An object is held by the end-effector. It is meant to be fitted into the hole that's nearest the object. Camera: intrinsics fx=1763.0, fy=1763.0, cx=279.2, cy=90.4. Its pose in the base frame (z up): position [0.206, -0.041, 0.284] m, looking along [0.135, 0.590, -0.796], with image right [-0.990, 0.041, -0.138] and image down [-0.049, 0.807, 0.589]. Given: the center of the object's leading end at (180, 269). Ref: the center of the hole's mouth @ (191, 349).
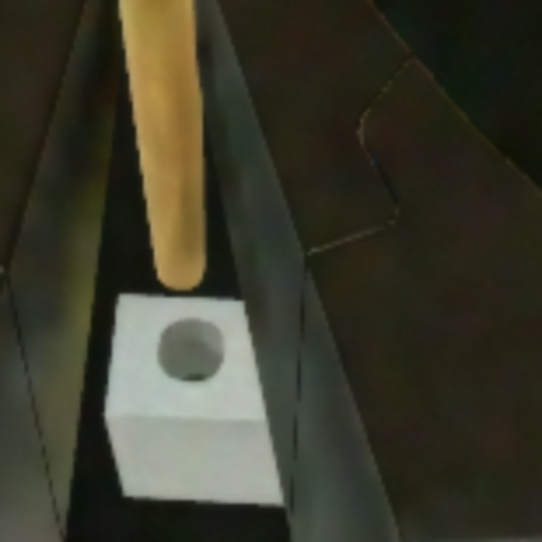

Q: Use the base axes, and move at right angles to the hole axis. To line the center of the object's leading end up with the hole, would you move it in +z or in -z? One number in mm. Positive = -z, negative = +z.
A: -2.3
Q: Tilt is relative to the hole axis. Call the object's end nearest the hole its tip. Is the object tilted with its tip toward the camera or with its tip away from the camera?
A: It's tilted 11.0° with its tip away from the camera.
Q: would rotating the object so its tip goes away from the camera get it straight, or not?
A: no
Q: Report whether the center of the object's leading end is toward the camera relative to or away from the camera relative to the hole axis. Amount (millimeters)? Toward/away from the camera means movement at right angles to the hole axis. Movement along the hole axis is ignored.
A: away, 2.5 mm
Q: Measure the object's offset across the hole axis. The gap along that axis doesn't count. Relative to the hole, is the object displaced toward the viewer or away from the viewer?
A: Away from the viewer
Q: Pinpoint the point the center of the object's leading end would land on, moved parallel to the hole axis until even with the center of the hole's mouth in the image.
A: (189, 335)
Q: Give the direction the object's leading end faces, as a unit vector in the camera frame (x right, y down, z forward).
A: [-0.03, 0.36, 0.93]
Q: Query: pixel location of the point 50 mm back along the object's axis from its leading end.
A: (172, 156)
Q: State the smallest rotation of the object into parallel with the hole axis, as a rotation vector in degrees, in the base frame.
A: [10, 1, 4]
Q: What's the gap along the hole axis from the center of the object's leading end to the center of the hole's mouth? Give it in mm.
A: 23.3 mm
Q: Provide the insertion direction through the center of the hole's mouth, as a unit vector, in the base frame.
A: [0.08, 0.93, -0.36]
